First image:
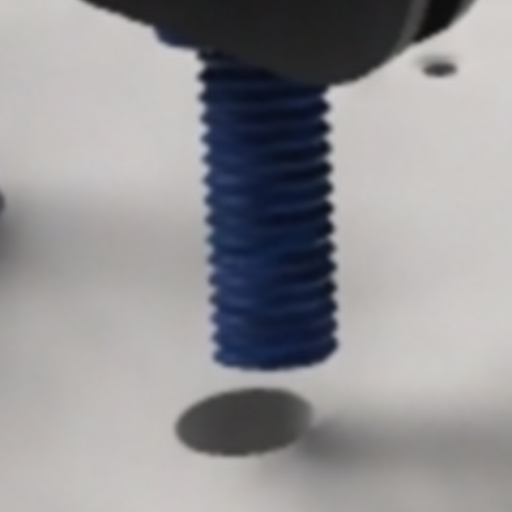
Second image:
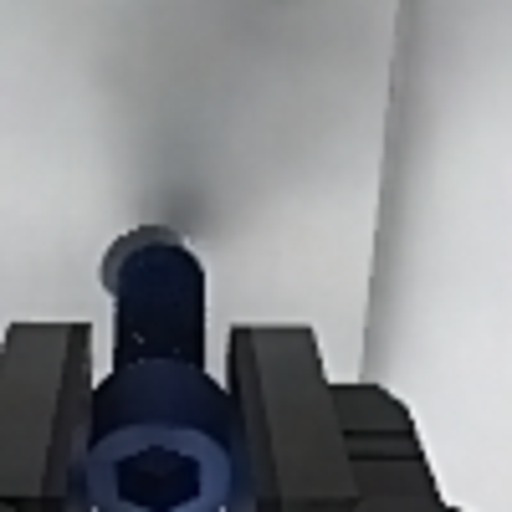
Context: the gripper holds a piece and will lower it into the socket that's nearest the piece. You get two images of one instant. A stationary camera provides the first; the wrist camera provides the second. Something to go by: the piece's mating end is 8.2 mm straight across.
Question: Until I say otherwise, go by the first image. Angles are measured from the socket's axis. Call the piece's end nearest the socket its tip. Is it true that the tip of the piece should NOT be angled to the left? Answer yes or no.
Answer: yes
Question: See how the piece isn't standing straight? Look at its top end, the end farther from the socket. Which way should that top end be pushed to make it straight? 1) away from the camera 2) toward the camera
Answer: 2
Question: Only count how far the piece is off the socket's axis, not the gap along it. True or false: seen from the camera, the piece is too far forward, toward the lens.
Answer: True
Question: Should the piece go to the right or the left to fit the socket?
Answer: It should go to the left.
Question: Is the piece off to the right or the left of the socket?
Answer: It's off to the right.
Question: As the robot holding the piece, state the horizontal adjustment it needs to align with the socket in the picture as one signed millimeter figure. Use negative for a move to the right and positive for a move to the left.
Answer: +2.5 mm
